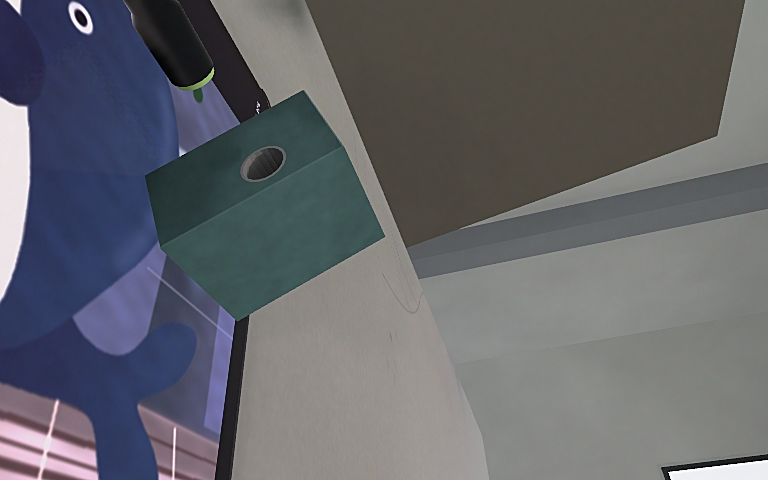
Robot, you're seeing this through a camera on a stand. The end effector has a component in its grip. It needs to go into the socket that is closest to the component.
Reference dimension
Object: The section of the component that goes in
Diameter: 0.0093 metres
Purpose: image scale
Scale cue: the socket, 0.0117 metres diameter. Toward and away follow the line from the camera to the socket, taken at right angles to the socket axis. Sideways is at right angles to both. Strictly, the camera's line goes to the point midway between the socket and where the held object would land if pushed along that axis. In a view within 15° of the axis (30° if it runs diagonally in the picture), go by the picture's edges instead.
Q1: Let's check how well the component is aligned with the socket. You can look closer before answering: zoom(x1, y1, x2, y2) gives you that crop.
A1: zoom(60, 0, 430, 370)
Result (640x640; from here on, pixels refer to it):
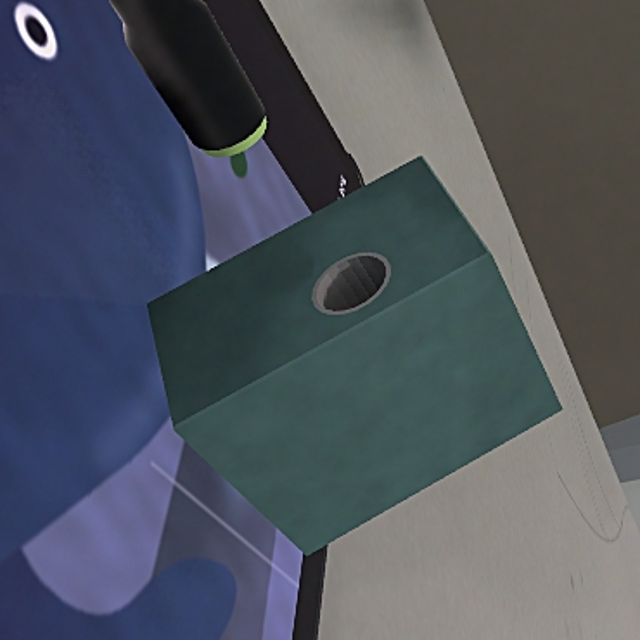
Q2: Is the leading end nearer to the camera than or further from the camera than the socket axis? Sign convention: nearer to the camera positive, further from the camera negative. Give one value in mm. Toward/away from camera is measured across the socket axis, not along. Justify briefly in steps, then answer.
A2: Leading end at (233, 132), socket at (351, 282)
Gap along the axis ≈ 34.6 mm
Pushed straight in, it lands at (362, 325)
Its miss has a component of 42.1 px nearer to the camera
Scale that way ≈ 4.09 px/mm
Offset = 42.1 / 4.09 = 10.3 mm
Final answer: 10.3
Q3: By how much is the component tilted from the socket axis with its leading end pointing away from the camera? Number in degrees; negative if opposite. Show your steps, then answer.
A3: If it were straight, the component would be seen about 64° from end-on
It's seen about 59° from end-on
Its rear end leans 64 - 59 = 5° nearer to the camera, so its leading end points further from the camera
Final answer: 5
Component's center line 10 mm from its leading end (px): (188, 60)
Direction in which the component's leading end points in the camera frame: [0.19, 0.54, 0.82]
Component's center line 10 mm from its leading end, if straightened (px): (183, 58)
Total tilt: 6°
